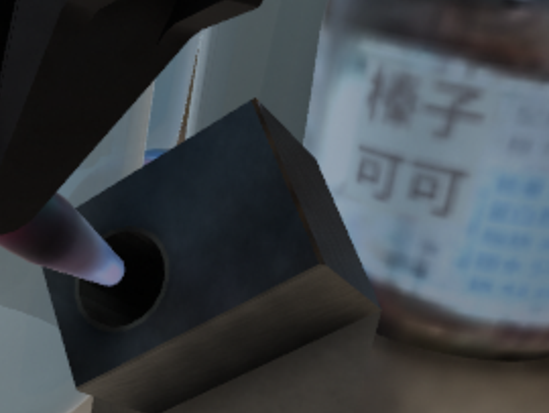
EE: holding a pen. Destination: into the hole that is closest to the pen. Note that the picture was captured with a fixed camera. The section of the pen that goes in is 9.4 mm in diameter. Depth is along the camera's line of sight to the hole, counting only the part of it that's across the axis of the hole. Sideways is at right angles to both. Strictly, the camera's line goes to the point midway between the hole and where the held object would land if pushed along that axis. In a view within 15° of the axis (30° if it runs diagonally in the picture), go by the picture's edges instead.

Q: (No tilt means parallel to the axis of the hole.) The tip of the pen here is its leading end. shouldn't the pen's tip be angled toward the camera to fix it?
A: yes

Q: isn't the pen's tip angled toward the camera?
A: no

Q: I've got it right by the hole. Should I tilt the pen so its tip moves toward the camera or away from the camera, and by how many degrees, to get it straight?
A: Tip toward the camera, 2.2°

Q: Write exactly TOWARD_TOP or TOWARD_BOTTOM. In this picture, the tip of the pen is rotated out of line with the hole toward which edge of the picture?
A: TOWARD_BOTTOM
